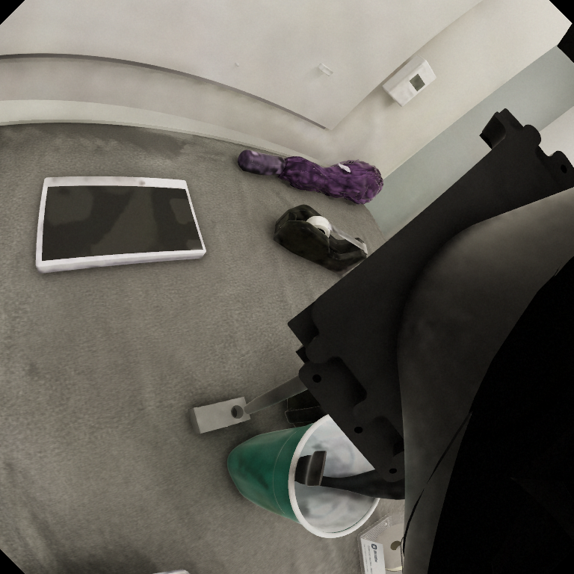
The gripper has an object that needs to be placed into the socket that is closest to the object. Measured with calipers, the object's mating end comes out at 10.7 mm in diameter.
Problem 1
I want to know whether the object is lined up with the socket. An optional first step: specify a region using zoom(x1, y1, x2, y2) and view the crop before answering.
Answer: zoom(190, 360, 290, 460)
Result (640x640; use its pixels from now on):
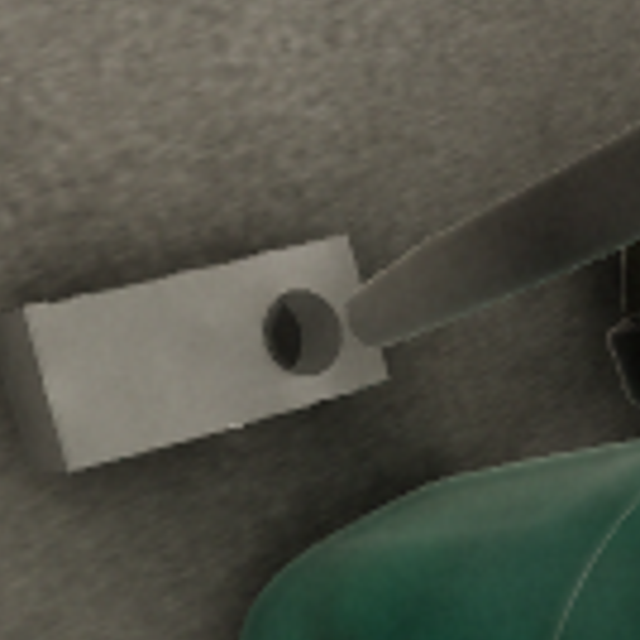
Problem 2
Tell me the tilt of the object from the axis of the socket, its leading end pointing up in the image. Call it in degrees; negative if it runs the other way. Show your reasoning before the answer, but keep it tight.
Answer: Leading end at (366, 320)
50 mm back along its center line: (577, 211)
If it were straight, that would be at (561, 288)
The difference has a component of 73.6 px up in the image
At about 8.03 px/mm, that's 73.6 / 8.03 = 9.2 mm
Its tail end leans asin(9.2 / 50) = 11° that way, so its leading end points down in the image
Final answer: -11
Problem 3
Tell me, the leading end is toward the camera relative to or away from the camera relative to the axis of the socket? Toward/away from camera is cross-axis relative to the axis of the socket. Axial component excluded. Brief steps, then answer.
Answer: Leading end at (366, 320), socket at (303, 333)
Gap along the axis ≈ 14.6 mm
Pushed straight in, it lands at (321, 326)
Its miss has a component of 19.0 px away from the camera
Scale that way ≈ 5.9 px/mm
Offset = 19.0 / 5.9 = 3.2 mm
Final answer: Away
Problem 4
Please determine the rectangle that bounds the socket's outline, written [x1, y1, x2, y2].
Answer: [263, 289, 342, 376]
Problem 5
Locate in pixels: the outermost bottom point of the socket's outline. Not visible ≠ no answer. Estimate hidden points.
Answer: (310, 376)
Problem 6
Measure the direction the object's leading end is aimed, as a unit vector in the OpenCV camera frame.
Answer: [-0.62, 0.58, 0.52]
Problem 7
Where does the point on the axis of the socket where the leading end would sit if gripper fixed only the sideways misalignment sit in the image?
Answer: (347, 326)
